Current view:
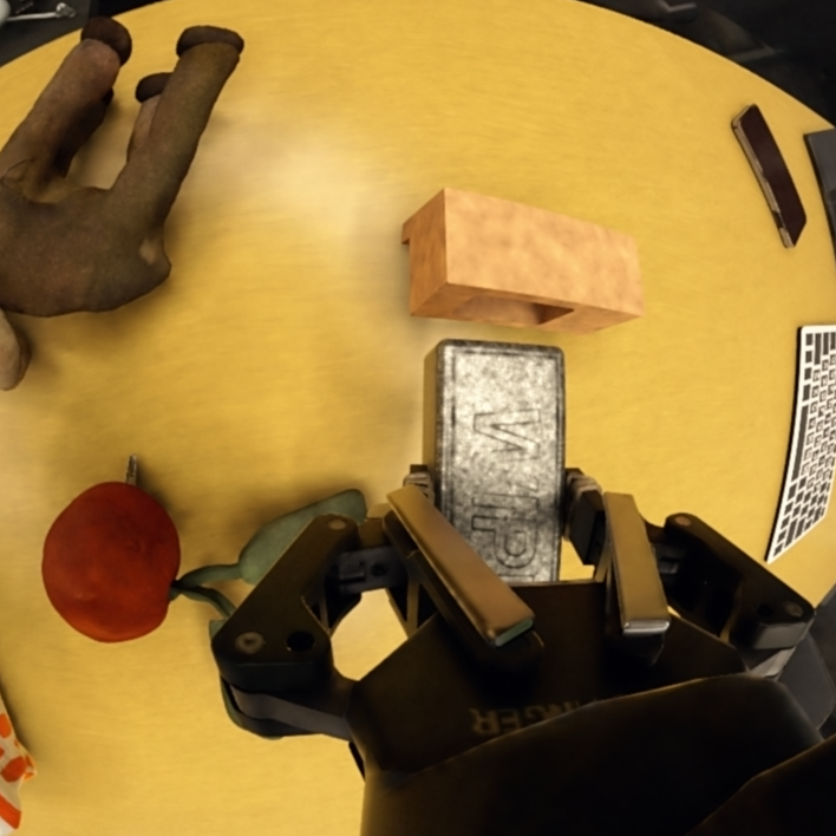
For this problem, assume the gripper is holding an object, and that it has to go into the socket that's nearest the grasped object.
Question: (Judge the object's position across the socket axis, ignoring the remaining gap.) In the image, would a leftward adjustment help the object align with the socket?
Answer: No

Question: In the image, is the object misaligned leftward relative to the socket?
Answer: Yes

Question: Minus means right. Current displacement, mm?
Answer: 9.1 mm

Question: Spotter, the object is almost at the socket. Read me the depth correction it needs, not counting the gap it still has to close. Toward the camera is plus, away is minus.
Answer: -30.4 mm
